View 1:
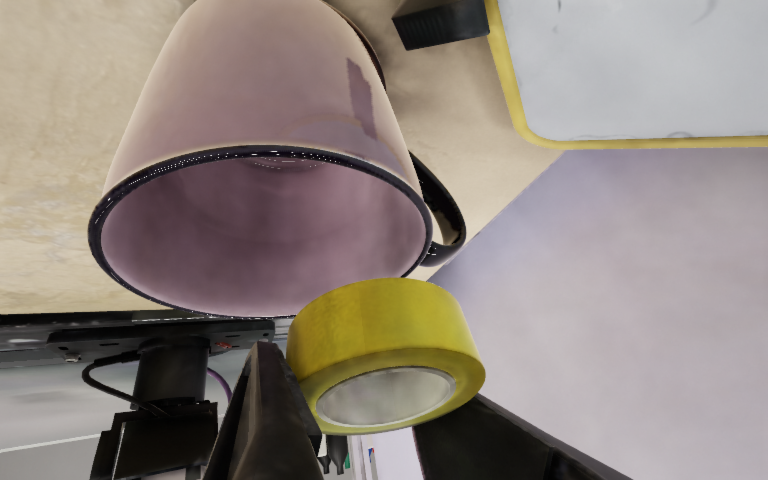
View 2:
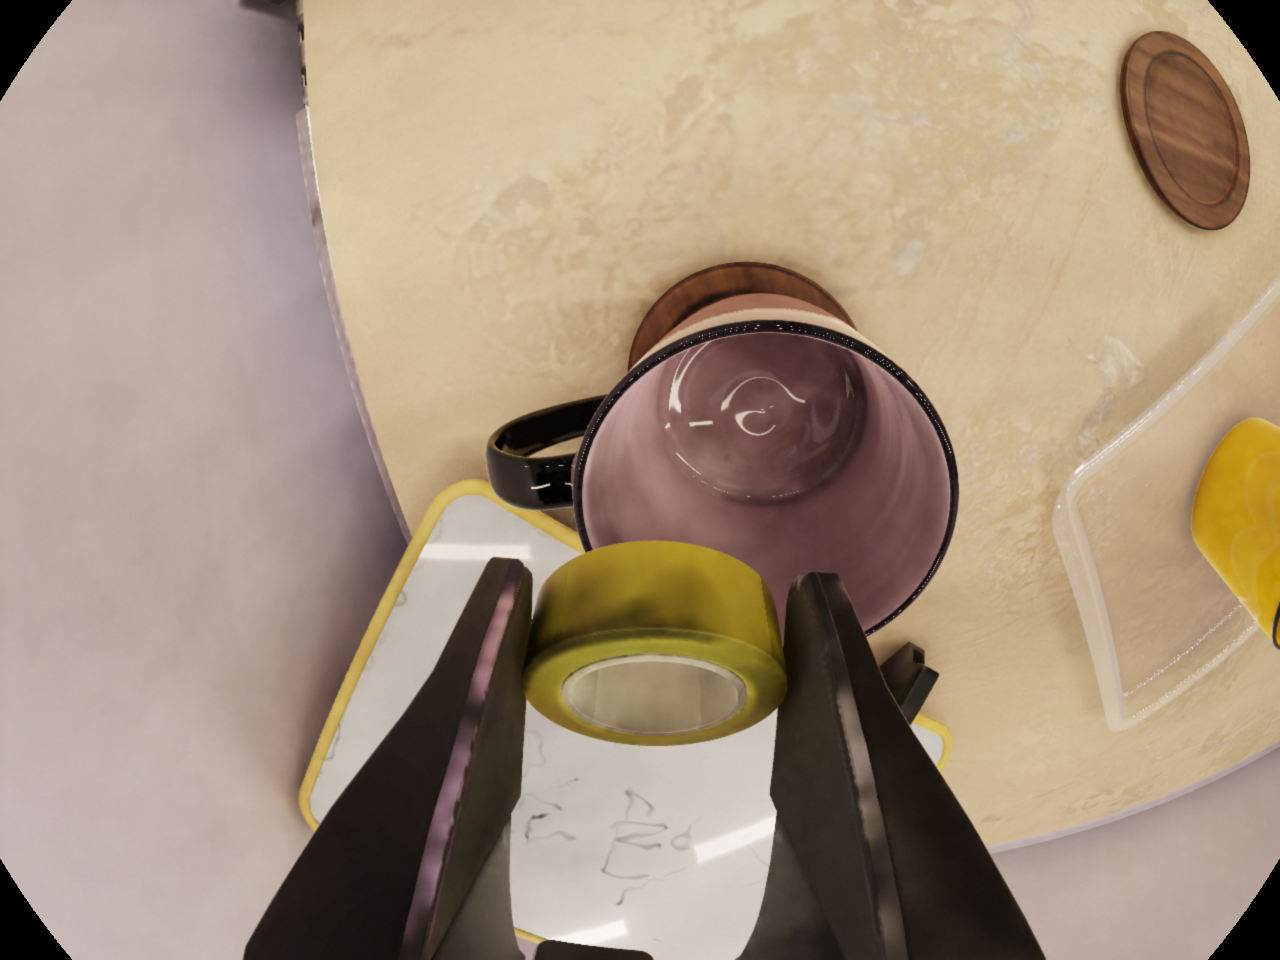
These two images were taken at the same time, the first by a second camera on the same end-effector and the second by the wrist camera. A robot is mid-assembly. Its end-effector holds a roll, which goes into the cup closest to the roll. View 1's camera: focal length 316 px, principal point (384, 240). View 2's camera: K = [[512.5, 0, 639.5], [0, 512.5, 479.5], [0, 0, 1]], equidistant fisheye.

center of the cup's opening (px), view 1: (287, 262)
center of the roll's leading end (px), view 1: (377, 333)
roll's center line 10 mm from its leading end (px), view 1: (382, 369)
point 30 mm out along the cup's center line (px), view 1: (291, 366)
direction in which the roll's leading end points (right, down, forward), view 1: [-0.15, -0.67, 0.72]
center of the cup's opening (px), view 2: (767, 523)
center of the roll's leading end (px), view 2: (655, 621)
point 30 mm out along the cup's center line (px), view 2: (768, 612)
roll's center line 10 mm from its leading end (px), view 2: (654, 665)
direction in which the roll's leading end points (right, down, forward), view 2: [0.03, -0.64, 0.77]
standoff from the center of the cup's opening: 25.4 mm
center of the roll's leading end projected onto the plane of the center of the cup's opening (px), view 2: (674, 549)
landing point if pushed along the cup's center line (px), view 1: (363, 253)

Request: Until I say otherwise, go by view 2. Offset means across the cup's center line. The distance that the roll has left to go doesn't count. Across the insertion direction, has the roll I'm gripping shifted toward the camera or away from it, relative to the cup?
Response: It has shifted away from the camera.

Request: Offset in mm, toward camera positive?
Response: -10.1 mm

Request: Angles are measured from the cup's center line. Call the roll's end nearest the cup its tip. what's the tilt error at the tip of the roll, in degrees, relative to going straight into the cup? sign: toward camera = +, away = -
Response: +12.2°

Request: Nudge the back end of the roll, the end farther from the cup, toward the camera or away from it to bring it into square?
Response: Toward the camera

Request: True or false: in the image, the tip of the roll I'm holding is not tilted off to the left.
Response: False

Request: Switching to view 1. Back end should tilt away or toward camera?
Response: away

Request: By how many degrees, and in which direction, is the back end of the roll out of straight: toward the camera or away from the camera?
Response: 15.1°, toward the camera
